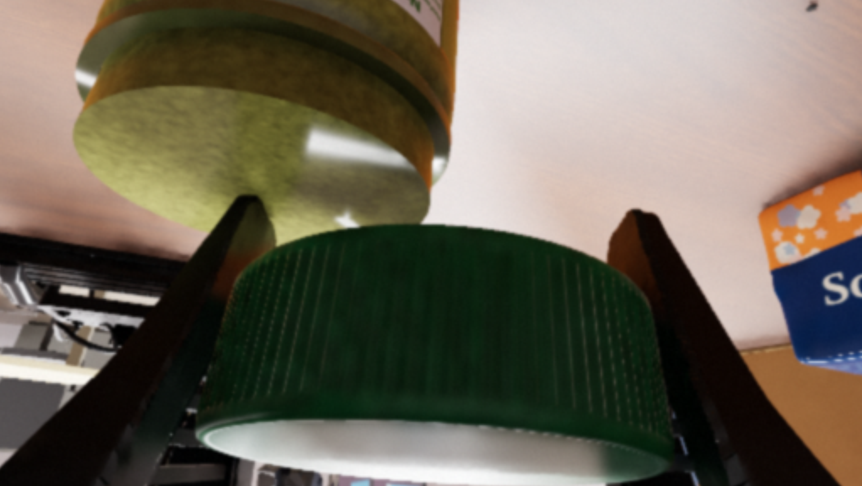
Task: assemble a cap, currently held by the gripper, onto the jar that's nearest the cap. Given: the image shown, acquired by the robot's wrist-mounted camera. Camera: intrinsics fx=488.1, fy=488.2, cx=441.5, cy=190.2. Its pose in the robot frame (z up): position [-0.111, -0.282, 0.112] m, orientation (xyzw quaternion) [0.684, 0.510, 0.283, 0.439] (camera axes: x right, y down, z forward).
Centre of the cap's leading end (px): x=439, y=325
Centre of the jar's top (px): x=266, y=193
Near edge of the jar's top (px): x=242, y=92
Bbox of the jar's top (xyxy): [71, 88, 430, 251]
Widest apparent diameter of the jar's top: 368 px
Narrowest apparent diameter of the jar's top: 144 px
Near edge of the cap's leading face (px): x=503, y=229
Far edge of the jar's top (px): x=279, y=248
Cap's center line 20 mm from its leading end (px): x=432, y=461
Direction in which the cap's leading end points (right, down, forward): [0.05, -0.82, 0.58]
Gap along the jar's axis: 2.0 cm
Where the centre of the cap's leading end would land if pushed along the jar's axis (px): x=446, y=215
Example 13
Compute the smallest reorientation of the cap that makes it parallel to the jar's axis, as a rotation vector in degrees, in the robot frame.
[3, 8, 0]
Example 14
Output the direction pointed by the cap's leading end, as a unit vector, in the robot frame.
[0.13, -0.05, -0.99]
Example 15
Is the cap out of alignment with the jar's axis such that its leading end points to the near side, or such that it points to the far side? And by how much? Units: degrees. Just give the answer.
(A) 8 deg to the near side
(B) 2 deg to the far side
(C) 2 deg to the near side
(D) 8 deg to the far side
D
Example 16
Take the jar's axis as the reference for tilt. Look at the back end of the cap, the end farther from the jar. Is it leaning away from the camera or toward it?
Toward it
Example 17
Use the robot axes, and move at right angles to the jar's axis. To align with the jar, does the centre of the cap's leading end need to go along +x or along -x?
-x
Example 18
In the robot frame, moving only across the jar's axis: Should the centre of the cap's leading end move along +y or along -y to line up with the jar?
-y
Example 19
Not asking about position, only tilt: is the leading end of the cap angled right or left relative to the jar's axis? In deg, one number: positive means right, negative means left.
1
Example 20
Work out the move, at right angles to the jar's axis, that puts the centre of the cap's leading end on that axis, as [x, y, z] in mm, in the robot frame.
[-15.1, -29.0, 0.0]
